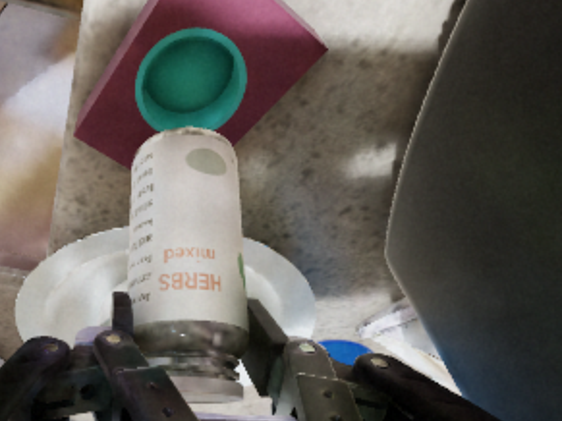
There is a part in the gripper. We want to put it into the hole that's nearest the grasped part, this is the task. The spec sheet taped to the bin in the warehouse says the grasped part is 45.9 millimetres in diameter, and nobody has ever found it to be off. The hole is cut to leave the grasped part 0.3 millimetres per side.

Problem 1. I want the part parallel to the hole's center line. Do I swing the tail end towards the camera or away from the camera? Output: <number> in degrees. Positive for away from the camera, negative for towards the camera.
-19.9

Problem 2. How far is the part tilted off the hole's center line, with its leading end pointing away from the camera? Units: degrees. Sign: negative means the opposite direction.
-19.9

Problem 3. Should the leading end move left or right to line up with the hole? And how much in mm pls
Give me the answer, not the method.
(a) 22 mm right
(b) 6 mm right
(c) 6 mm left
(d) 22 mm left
b

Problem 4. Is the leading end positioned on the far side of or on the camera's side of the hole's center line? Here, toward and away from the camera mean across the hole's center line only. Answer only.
Far side

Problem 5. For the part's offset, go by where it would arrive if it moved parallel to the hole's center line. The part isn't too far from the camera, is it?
Yes, it is.

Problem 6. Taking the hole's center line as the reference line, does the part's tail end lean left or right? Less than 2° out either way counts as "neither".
Left

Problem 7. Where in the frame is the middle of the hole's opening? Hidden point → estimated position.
x=189, y=88

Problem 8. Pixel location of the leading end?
x=183, y=158

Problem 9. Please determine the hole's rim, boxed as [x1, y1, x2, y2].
[141, 35, 239, 132]

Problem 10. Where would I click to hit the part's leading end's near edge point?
x=177, y=125

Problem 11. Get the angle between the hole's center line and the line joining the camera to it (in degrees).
24.8°

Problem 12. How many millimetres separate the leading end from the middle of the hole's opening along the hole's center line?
38 mm

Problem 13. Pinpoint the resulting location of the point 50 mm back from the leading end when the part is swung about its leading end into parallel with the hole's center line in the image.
x=189, y=232

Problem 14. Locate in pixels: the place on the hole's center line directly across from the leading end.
x=195, y=128

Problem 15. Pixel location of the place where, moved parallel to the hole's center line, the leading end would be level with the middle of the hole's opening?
x=179, y=116
